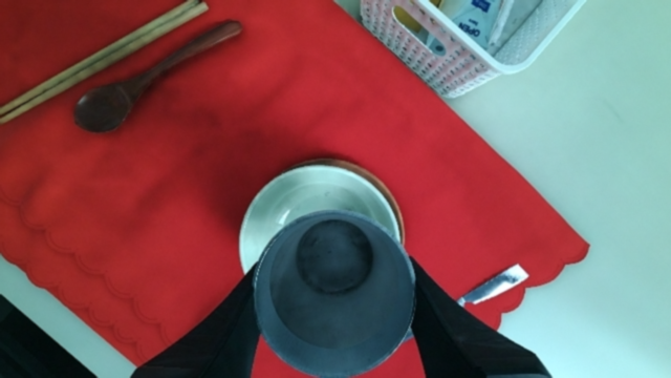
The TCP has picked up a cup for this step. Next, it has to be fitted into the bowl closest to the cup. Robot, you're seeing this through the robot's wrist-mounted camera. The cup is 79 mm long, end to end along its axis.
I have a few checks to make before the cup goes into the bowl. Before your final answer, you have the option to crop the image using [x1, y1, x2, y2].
[220, 58, 540, 378]
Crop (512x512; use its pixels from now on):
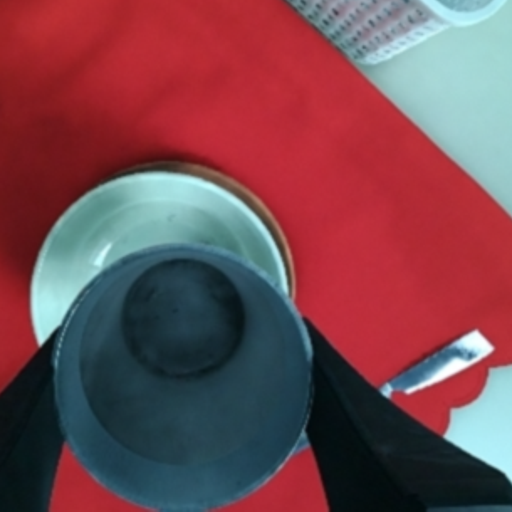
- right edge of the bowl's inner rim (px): (281,315)
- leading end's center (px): (182,317)

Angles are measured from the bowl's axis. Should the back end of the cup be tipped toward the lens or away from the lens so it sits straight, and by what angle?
Away from the lens, 4°

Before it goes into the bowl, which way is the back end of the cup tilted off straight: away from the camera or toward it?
The back end is tilted 4° toward the camera.
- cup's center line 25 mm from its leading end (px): (183,330)
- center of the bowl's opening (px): (159,301)
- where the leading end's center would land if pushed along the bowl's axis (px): (183,315)
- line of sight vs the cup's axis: 12°

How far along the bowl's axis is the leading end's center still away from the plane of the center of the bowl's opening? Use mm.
Can't tell exactly from nearly end-on: roughly 0 to 11 mm. A look from the side would settle it.

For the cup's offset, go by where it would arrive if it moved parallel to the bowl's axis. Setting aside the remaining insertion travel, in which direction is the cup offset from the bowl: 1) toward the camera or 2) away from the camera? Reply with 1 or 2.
2

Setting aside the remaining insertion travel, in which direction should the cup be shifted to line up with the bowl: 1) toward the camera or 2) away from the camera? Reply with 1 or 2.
1
